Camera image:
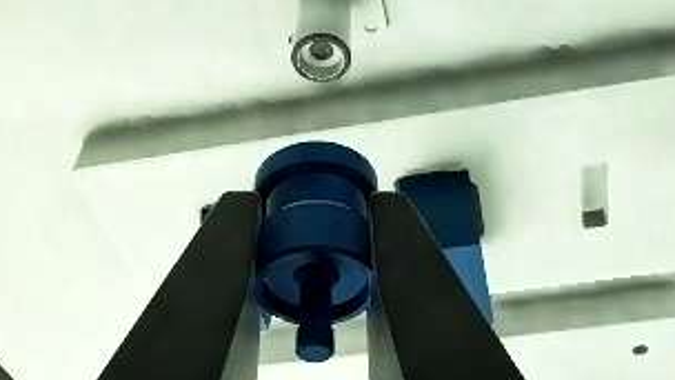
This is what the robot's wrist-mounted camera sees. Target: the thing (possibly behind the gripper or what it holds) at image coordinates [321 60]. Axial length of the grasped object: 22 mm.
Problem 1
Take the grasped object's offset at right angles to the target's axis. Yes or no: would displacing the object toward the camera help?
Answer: Yes
